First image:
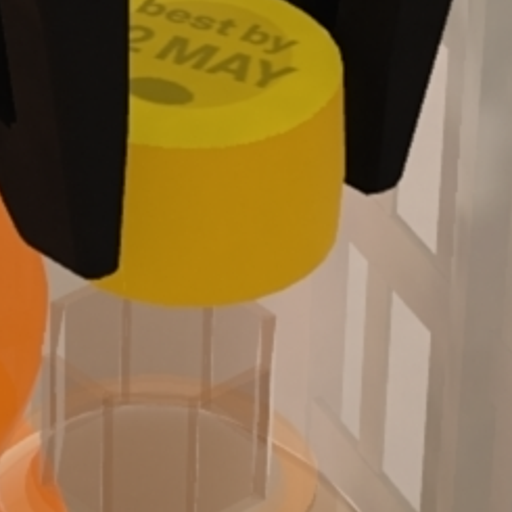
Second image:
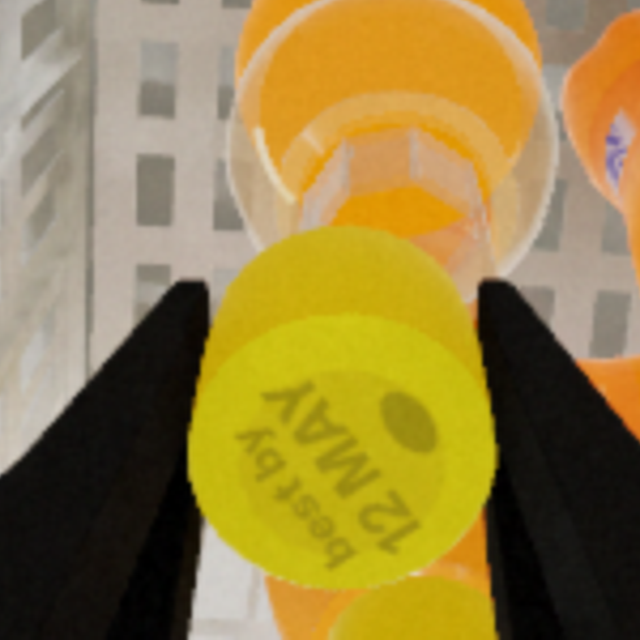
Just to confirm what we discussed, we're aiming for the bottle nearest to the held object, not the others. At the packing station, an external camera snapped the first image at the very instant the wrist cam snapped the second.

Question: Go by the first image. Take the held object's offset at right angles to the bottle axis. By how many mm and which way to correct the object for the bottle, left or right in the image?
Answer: 2.9 mm left

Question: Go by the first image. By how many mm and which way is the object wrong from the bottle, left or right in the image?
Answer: 2.9 mm right

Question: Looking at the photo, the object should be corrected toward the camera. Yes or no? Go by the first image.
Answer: Yes

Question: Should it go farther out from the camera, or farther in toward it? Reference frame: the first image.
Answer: Farther in toward the camera, 7.2 mm.

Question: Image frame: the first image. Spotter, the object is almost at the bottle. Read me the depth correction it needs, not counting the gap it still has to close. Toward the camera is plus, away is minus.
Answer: +7.2 mm
